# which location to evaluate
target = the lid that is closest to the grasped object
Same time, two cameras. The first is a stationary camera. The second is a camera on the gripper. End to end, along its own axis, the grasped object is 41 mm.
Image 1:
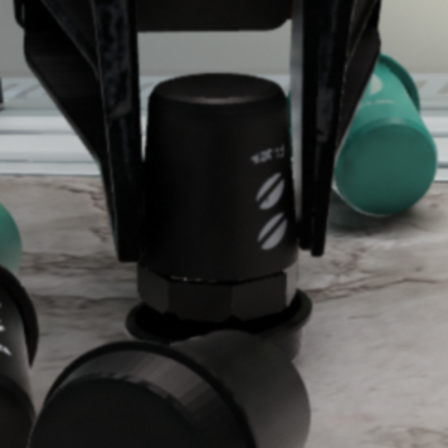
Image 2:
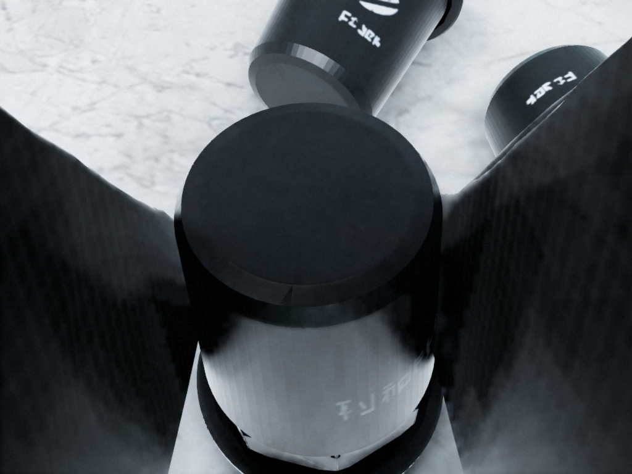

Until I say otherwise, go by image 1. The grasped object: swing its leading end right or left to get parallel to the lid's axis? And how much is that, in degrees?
5 degrees right
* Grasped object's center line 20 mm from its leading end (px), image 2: (314, 297)
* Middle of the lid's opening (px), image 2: (321, 370)
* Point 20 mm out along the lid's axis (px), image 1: (207, 211)
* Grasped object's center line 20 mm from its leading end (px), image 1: (217, 194)
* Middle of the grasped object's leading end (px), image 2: (320, 362)
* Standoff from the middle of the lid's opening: 0.0032 m
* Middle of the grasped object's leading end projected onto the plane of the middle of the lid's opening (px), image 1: (220, 309)
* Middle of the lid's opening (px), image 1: (218, 309)
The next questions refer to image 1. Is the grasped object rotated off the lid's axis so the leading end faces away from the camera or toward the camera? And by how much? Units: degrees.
1 degree away
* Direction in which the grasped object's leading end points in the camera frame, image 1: [0.01, 0.94, 0.33]
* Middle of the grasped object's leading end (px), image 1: (218, 293)
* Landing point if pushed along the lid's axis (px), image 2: (318, 370)
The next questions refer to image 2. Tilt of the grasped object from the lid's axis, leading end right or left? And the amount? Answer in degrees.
6 degrees right
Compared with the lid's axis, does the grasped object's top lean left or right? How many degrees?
6 degrees left
